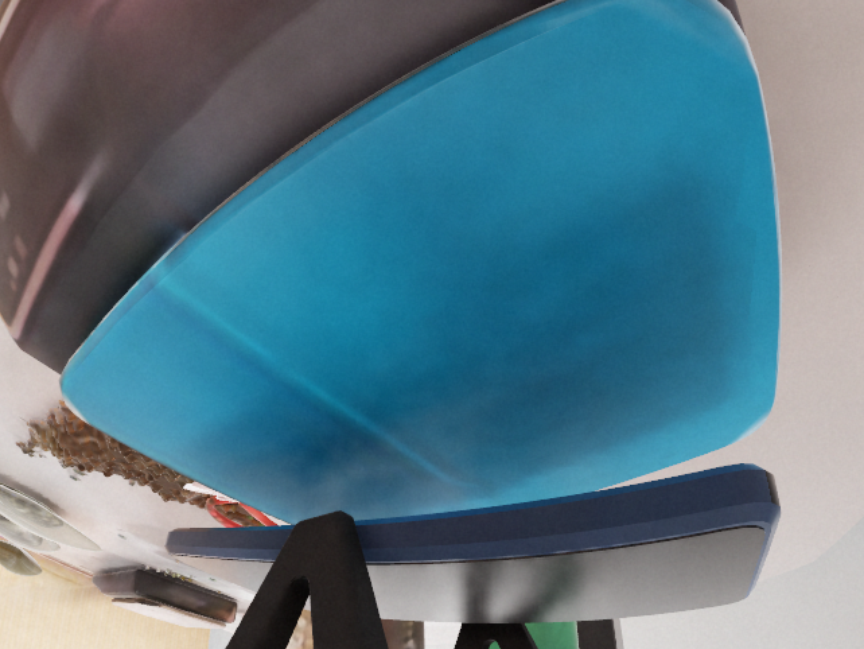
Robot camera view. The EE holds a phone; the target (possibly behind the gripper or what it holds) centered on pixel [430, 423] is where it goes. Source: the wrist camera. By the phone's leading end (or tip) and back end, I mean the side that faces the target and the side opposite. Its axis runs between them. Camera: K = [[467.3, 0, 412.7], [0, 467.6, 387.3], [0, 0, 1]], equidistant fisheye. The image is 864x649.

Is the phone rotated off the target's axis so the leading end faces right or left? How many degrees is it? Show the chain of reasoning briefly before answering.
Leading end at (426, 568)
10 mm back along its center line: (421, 603)
If it were straight, that would be at (426, 603)
The difference has a component of 5.4 px left
At about 3.8 px/mm, that's 5.4 / 3.8 = 1.4 mm
Its back end leans asin(1.4 / 10) = 8° that way, so its leading end points right
Answer: right, 8°
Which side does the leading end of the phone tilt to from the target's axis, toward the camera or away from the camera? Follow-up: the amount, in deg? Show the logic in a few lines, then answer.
If it were straight, the phone would be seen about 75° from end-on
It's seen about 76° from end-on
Its back end leans 76 - 75 = 1° away from the camera, so its leading end points toward the camera
Answer: toward, 1°
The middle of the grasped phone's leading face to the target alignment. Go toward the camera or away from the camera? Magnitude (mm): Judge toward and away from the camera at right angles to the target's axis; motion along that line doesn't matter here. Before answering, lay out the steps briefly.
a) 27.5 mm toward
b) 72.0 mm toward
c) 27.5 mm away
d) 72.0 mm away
Leading end at (426, 568), target at (430, 423)
Gap along the axis ≈ 29.2 mm
Pushed straight on, it lands at (425, 473)
Its miss has a component of 49.7 px away from the camera
Scale that way ≈ 1.81 px/mm
Offset = 49.7 / 1.81 = 27.5 mm
Answer: a
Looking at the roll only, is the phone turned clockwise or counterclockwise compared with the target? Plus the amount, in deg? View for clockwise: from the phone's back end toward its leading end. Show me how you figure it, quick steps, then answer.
Across its leading end, its midline runs from (246, 564) to (759, 528)
Matched to the target, that would run from (246, 564) to (759, 528)
So it's rolled about 0°
Answer: 0°
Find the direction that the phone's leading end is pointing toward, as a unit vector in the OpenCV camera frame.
[0.14, -0.80, 0.58]
